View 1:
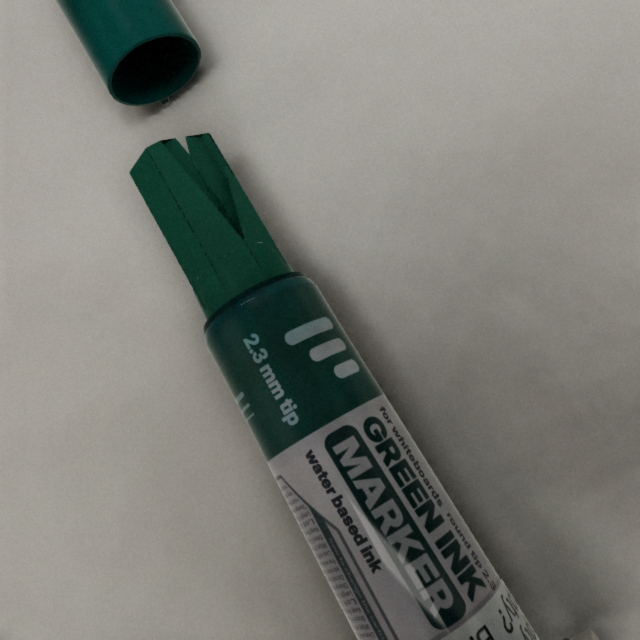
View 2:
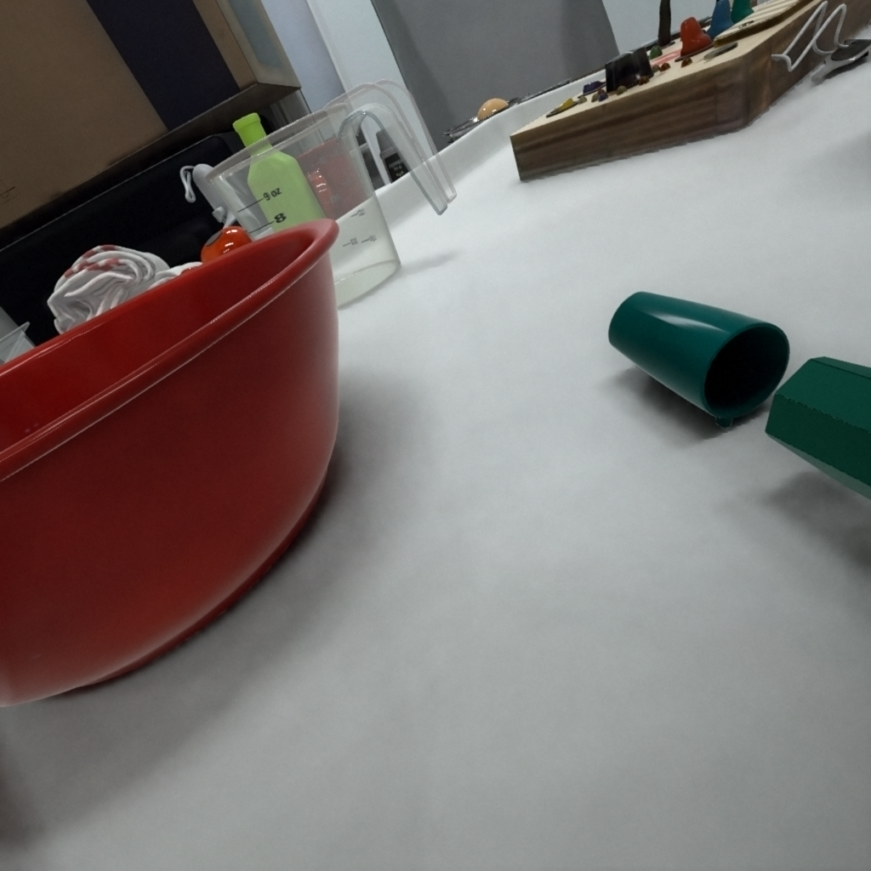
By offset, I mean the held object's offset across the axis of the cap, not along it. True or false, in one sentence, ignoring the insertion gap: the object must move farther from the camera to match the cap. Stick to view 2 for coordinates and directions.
True, it must move farther from the camera.
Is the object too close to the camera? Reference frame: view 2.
Yes.
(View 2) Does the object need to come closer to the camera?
No.
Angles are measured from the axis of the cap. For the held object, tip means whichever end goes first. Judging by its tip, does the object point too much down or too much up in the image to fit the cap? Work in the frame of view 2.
down
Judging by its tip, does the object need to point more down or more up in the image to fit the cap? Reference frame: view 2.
up
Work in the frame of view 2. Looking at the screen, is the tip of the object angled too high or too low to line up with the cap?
Too low
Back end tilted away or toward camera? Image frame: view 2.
toward
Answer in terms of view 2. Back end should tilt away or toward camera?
away
